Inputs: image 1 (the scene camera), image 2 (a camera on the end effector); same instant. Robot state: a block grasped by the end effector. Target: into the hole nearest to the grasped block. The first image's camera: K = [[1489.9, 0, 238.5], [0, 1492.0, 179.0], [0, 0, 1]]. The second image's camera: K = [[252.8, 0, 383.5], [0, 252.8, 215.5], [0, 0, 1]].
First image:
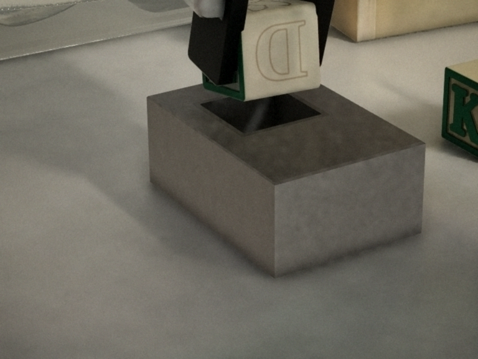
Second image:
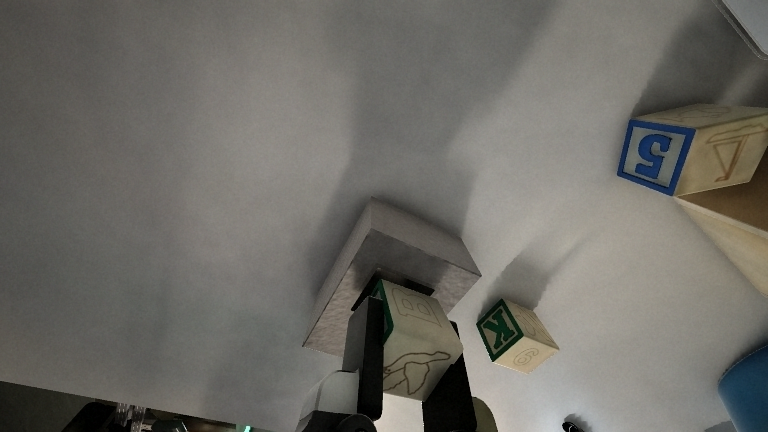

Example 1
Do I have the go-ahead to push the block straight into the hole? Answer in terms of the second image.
No. Swing the block's tail end 8° left and 7° away from the camera, pivoting on its leading end. Shift the block 0.7 mm left. Then guide it straight in.
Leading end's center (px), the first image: (261, 88)
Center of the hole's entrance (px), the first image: (260, 109)
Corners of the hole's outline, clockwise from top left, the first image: (199, 104), (274, 85), (322, 114), (244, 133)
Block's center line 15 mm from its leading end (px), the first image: (258, 46)
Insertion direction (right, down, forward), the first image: [0.01, 0.90, 0.43]
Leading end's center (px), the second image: (394, 312)
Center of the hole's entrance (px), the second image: (392, 300)
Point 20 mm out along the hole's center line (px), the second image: (395, 336)
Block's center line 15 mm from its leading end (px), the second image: (401, 337)
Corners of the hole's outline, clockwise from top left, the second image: (377, 267), (435, 289), (404, 328), (350, 310)
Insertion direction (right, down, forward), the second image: [-0.04, -0.47, 0.88]
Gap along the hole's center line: 7.4 mm
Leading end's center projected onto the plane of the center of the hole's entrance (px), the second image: (393, 300)
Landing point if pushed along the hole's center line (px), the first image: (261, 108)
